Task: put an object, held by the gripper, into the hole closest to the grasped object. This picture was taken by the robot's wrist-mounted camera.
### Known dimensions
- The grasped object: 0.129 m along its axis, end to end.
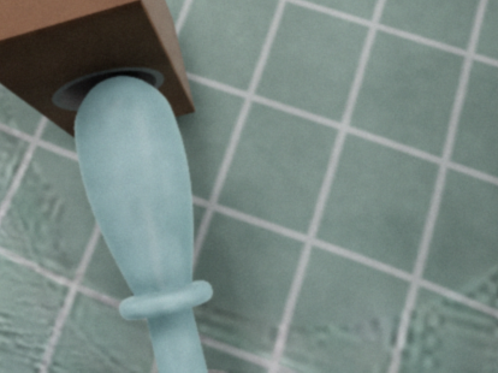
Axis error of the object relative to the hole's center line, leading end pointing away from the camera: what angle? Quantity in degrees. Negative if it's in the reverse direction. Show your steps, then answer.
If it were straight, the object would be seen about 69° from end-on
It's seen about 75° from end-on
Its back end leans 75 - 69 = 6° further from the camera, so its leading end points nearer to the camera
Final answer: -6

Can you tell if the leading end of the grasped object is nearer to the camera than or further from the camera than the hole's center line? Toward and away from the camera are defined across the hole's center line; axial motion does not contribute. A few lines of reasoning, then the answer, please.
Leading end at (113, 78), hole at (108, 90)
Gap along the axis ≈ 2.6 mm
Pushed straight in, it lands at (111, 70)
Its miss has a component of 18.5 px nearer to the camera
Scale that way ≈ 1.1 px/mm
Offset = 18.5 / 1.1 = 16.8 mm
Final answer: Nearer

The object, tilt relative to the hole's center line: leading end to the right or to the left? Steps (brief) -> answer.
Leading end at (113, 78)
50 mm back along its center line: (151, 241)
If it were straight, that would be at (146, 241)
The difference has a component of 5.1 px to the right
At about 3.5 px/mm, that's 5.1 / 3.5 = 1.5 mm
Its back end leans asin(1.5 / 50) = 2° that way, so its leading end points to the left
Final answer: Left

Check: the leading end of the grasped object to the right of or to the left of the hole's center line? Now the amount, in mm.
Right, 2.3 mm
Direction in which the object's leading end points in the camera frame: [-0.22, -0.94, 0.25]
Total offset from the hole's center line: 16.9 mm
